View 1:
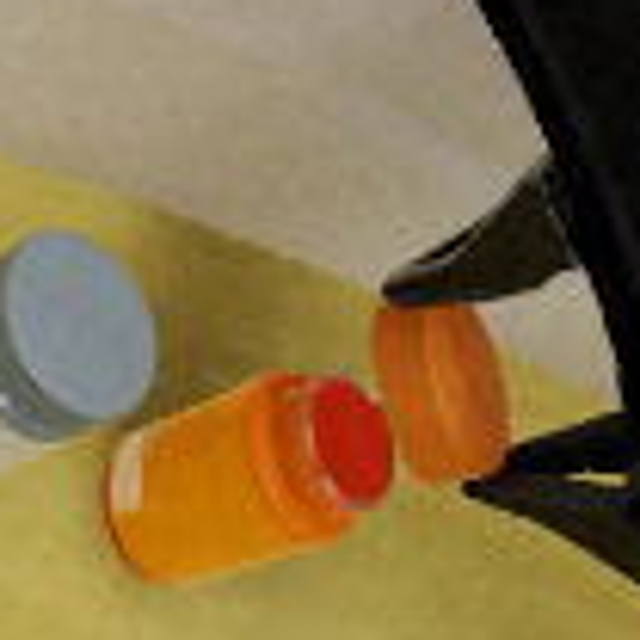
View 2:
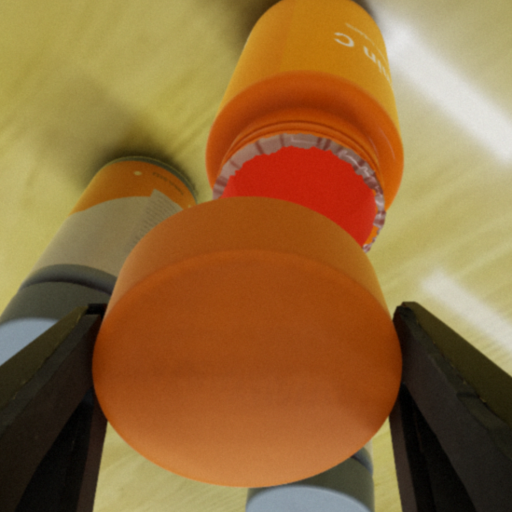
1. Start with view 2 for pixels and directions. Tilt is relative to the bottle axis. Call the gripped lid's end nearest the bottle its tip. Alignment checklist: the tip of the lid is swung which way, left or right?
left
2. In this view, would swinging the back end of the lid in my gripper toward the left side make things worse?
No
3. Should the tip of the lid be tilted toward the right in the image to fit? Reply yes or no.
yes
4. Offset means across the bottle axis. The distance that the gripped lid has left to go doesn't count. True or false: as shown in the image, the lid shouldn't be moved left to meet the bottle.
True
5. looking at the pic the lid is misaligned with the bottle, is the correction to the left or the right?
to the right
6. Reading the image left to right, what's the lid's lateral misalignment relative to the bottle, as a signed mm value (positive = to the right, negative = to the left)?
-6.9 mm
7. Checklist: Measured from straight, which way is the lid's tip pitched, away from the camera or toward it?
The tip is pitched 10° away from the camera.
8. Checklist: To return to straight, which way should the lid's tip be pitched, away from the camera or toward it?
The tip should be pitched 10° toward the camera.
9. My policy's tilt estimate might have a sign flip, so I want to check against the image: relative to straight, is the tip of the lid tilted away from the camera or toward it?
The tip is tilted away from the camera.
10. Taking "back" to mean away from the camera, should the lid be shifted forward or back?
forward
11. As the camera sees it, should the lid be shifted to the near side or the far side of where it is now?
the near side
